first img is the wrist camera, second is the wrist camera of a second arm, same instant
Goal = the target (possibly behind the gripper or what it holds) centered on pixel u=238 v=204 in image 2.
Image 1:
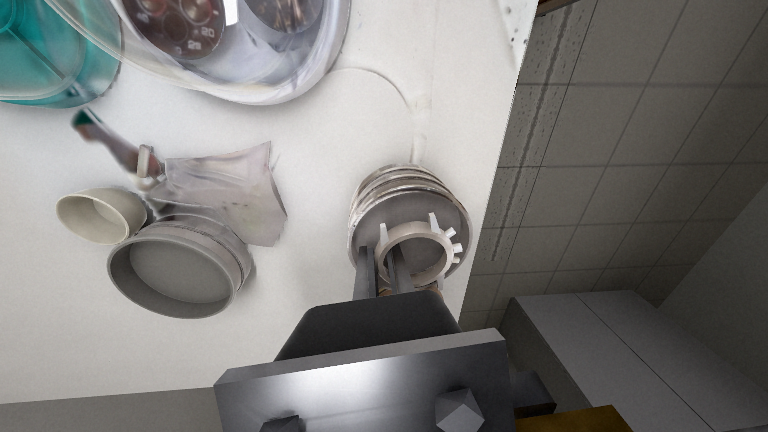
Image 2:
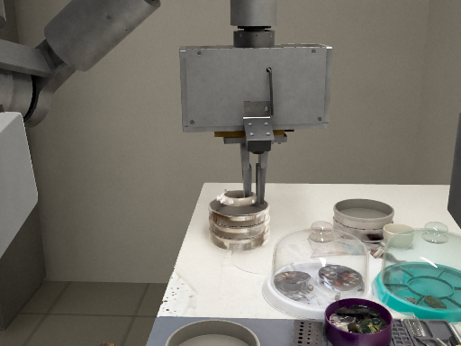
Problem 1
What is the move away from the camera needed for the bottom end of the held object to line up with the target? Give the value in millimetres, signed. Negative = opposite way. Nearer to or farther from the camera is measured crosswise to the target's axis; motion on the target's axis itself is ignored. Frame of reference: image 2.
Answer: -1
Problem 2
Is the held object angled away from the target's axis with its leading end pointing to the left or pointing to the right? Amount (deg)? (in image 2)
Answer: 0°
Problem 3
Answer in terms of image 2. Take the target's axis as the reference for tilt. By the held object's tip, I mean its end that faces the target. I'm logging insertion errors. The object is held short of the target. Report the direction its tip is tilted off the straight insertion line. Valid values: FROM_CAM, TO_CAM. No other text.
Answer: TO_CAM
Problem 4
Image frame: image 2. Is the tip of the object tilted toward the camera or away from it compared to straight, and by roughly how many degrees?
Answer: Toward the camera, 4°
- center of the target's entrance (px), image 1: (410, 246)
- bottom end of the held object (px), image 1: (412, 250)
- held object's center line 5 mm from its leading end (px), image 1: (413, 257)
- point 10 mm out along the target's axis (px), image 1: (414, 258)
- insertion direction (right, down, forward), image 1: [-0.08, -0.49, 0.87]
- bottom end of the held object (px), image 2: (238, 201)
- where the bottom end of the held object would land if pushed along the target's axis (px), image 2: (238, 204)
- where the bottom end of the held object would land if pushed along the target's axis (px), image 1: (411, 247)
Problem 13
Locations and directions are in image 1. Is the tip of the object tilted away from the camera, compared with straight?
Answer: No
